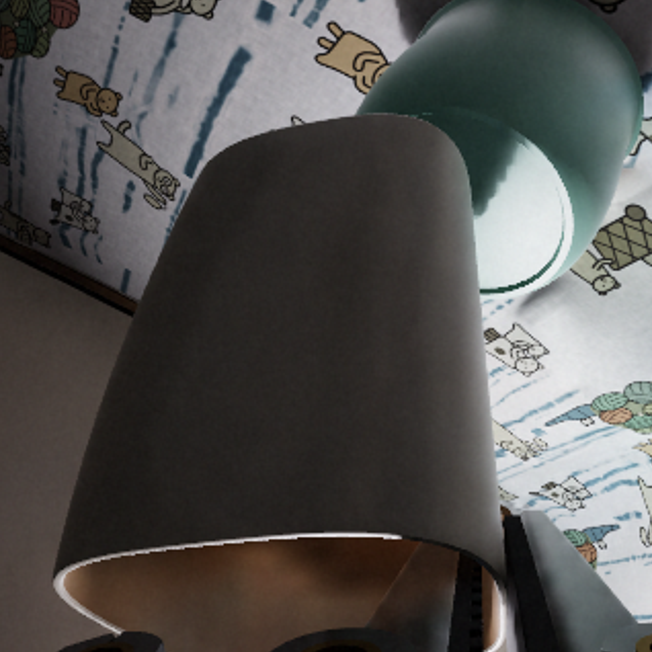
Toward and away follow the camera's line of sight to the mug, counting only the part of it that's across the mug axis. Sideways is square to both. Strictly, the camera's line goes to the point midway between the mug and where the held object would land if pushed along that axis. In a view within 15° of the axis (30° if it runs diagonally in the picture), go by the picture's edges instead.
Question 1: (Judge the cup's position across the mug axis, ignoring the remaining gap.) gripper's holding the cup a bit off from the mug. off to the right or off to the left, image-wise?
to the left
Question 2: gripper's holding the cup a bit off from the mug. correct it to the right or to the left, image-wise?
to the right
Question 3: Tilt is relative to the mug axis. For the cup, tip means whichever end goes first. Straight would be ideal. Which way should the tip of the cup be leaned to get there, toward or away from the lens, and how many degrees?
Toward the lens, 9°
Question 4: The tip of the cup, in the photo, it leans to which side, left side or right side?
left
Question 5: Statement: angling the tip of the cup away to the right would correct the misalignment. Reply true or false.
true
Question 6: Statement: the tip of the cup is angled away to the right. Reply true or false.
false
